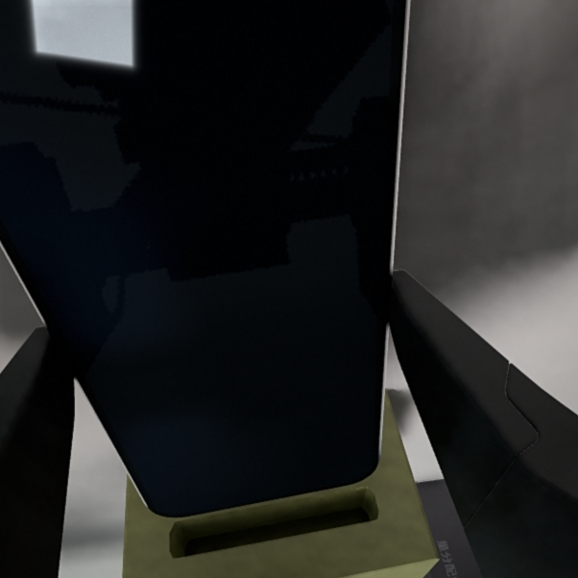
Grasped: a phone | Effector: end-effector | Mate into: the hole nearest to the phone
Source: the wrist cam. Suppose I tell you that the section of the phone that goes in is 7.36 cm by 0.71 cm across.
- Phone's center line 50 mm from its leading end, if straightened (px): [252, 428]
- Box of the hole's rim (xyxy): [169, 485, 381, 559]
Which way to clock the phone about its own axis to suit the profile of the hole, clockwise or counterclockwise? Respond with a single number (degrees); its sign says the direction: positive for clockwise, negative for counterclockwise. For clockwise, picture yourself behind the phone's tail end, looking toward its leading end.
0
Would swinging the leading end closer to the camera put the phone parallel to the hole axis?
No
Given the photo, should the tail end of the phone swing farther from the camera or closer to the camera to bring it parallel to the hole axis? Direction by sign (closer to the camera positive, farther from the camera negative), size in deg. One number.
+11
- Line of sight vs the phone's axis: 29 degrees
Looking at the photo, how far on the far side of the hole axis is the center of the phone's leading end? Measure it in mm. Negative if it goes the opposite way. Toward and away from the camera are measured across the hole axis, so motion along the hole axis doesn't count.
-0.4
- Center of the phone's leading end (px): [268, 493]
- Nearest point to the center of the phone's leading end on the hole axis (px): [268, 492]
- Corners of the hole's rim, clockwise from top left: [169, 522], [372, 485], [381, 519], [169, 559]
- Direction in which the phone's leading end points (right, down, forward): [0.07, 0.75, 0.66]
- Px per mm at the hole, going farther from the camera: 2.7
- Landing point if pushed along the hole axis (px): [274, 522]
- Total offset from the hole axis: 0.4 mm
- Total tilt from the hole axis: 11 degrees
